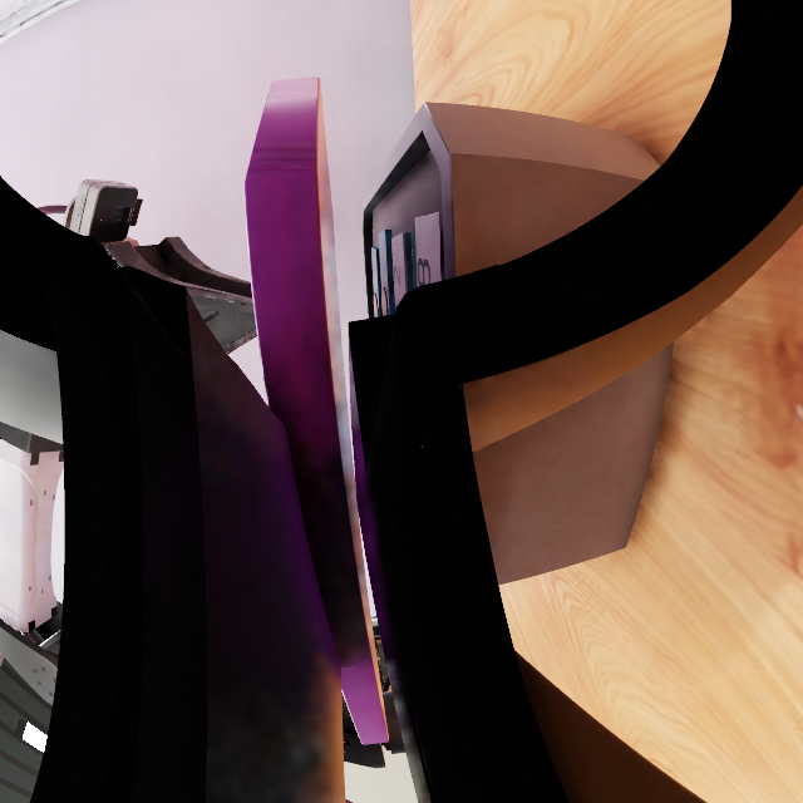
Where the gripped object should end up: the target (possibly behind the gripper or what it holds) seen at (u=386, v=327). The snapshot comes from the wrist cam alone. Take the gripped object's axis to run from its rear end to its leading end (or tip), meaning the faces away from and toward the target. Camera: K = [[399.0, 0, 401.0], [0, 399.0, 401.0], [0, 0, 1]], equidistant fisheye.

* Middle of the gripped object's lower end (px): (343, 375)
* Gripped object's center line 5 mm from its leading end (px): (329, 376)
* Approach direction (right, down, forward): [0.98, -0.11, 0.14]
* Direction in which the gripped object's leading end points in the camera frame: [0.99, -0.09, 0.13]
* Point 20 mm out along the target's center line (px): (339, 331)
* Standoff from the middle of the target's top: 20 mm
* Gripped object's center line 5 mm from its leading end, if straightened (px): (329, 377)

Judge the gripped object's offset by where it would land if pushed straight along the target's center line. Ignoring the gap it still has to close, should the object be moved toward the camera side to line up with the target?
No

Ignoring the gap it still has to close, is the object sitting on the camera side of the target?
Yes

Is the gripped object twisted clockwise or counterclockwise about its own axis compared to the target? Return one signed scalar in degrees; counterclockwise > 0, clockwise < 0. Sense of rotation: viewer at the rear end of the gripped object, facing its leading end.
-1

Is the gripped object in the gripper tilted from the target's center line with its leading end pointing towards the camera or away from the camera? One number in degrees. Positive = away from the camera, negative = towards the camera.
-1

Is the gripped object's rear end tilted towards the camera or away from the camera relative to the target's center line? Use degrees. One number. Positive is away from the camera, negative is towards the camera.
1

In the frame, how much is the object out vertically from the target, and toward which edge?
17 mm, toward the bottom edge

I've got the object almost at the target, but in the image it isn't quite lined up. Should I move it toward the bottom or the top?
top
